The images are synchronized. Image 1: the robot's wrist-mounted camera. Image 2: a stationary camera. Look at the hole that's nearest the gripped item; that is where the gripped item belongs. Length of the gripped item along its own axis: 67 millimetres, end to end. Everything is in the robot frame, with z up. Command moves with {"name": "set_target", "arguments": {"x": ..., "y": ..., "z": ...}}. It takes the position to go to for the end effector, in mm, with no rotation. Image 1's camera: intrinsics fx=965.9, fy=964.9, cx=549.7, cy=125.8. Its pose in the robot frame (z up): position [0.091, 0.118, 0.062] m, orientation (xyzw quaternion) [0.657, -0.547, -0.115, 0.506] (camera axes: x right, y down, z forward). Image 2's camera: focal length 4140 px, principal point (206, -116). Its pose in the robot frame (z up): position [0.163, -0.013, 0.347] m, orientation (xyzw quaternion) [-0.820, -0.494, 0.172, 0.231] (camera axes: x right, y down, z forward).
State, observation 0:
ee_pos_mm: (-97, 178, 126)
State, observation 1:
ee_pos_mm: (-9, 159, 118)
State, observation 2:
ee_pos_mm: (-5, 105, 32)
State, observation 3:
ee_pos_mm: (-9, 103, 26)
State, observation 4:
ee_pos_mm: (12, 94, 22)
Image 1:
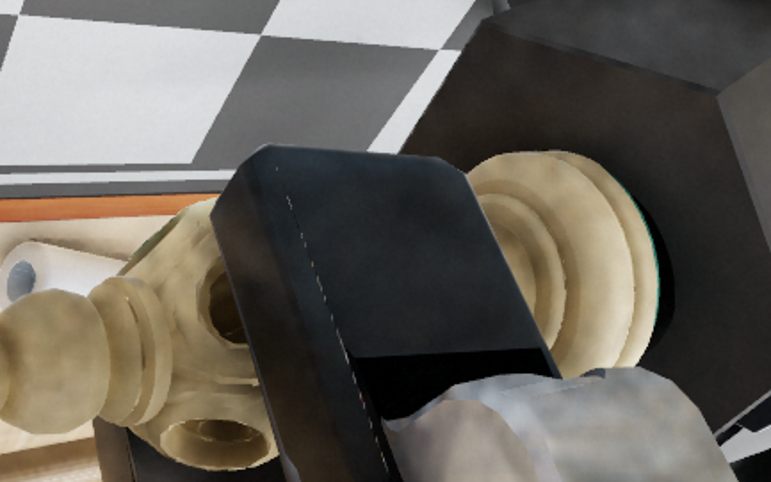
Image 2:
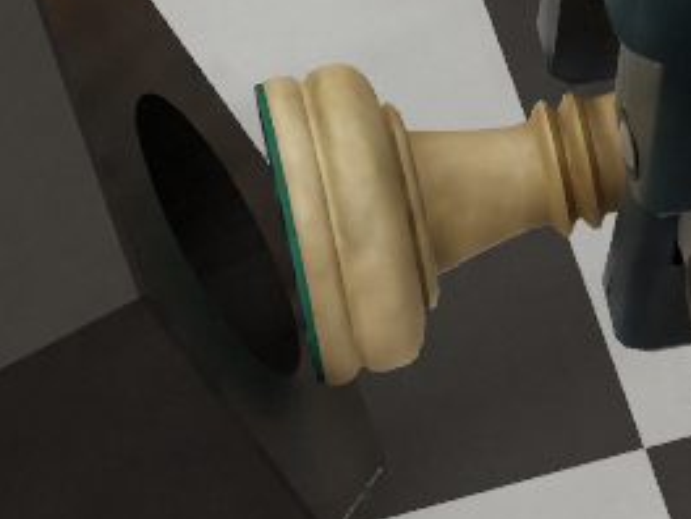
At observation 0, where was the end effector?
(-97, 178, 126)
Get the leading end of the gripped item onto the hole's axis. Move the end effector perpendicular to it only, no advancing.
{"name": "set_target", "arguments": {"x": 8, "y": 95, "z": 21}}
